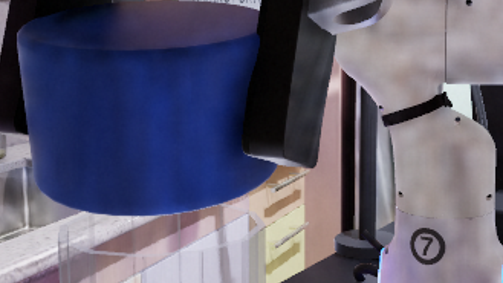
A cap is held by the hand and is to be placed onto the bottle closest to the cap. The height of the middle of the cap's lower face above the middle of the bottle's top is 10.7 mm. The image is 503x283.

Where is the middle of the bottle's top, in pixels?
[163, 225]
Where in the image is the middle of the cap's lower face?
[160, 167]
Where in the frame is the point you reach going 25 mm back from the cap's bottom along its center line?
[150, 28]
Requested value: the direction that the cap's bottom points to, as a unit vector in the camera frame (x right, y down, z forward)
[-0.01, 0.94, 0.33]
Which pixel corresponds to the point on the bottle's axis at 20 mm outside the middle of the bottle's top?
[160, 114]
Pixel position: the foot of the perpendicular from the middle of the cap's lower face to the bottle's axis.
[162, 166]
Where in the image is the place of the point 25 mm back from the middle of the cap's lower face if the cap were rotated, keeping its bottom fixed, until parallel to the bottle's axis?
[157, 24]
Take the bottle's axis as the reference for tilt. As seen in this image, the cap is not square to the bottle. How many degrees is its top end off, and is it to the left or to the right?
3 degrees, to the left
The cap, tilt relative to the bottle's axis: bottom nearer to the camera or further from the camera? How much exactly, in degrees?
further, 11°
